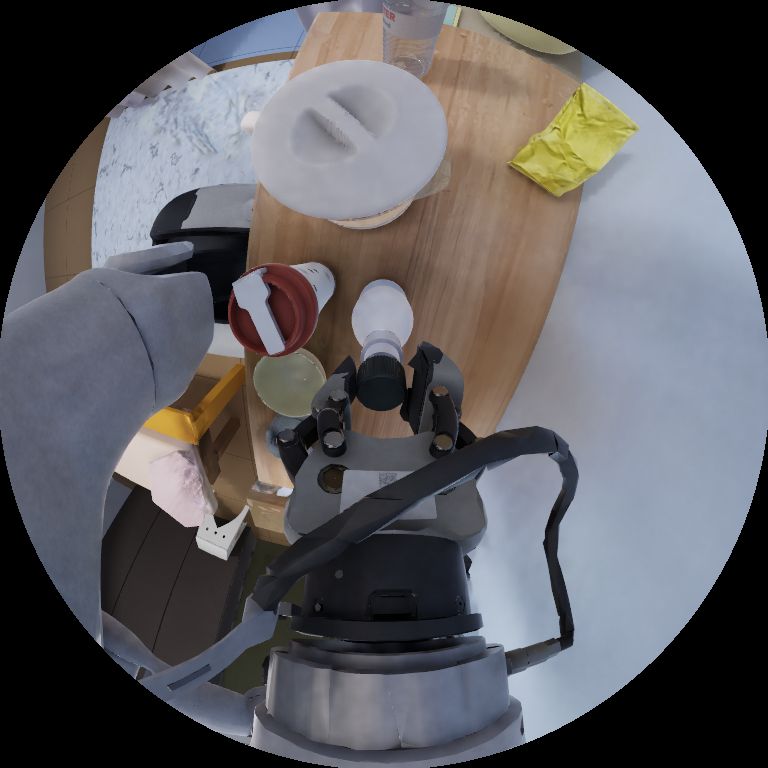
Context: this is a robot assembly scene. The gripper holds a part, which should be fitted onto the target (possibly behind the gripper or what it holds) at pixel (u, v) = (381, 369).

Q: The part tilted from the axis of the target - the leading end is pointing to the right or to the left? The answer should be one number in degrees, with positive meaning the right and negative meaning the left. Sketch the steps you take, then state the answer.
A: Leading end at (381, 374)
10 mm back along its center line: (381, 384)
If it were straight, that would be at (381, 382)
The difference has a component of 0.1 px to the right
At about 1.6 px/mm, that's 0.1 / 1.6 = 0.1 mm
Its rear end leans asin(0.1 / 10) = 1° that way, so its leading end points to the left
Final answer: -1
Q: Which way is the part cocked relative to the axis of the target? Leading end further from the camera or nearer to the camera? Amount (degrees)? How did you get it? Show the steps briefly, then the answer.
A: If it were straight, the part would be seen about 28° from end-on
It's seen about 39° from end-on
Its rear end leans 39 - 28 = 11° further from the camera, so its leading end points nearer to the camera
Final answer: 11° nearer
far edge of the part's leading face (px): (381, 392)
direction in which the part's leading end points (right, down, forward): [0.00, -0.66, 0.75]
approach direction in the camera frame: [0.00, -0.50, 0.87]
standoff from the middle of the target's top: 8.0 mm
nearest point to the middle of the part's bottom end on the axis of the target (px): (381, 374)
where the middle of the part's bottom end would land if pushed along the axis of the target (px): (381, 369)
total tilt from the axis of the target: 11°
